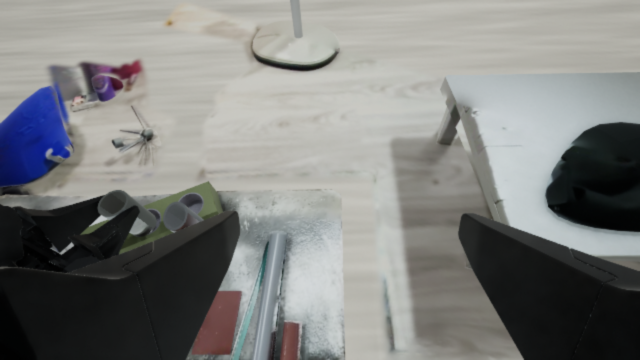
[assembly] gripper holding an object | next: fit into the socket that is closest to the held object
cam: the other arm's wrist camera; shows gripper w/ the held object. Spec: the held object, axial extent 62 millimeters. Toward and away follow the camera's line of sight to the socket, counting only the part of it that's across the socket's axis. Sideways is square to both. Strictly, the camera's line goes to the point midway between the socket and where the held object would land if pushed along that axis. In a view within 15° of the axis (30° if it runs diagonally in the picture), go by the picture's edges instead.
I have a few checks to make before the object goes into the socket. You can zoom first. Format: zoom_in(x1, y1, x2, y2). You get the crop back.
zoom_in(70, 180, 170, 280)
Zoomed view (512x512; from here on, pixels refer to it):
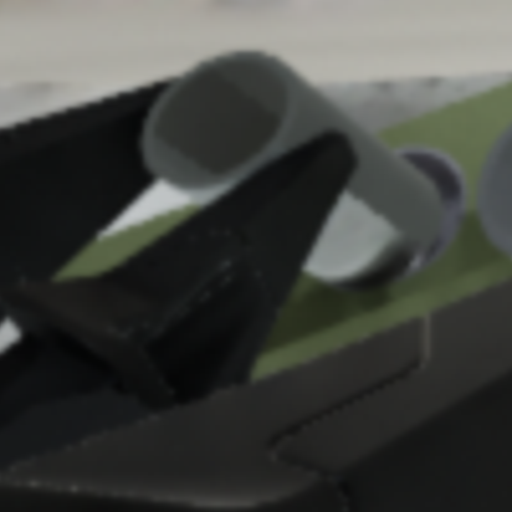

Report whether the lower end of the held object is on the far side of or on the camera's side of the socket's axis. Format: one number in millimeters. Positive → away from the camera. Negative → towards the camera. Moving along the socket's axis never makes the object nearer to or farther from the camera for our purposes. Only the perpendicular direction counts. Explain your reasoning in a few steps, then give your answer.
Leading end at x=377, y=228, socket at x=395, y=213
Gap along the axis ≈ 10.4 mm
Pushed straight in, it lands at x=400, y=242
Its miss has a component of 23.6 px towards the camera
Scale that way ≈ 3.15 px/mm
Offset = 23.6 / 3.15 = 7.5 mm
Final answer: -7.5

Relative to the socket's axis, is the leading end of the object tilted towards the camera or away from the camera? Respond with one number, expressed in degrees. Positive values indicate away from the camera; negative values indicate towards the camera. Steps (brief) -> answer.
If it were straight, the object would be seen about 40° from end-on
It's seen about 39° from end-on
Its back end leans 40 - 39 = 1° towards the camera, so its leading end points away from the camera
Final answer: 1
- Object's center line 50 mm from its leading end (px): x=256, y=142
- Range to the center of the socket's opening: 45.1 cm
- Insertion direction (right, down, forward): [0.04, 0.50, 0.87]
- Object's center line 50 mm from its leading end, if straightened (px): x=247, y=149
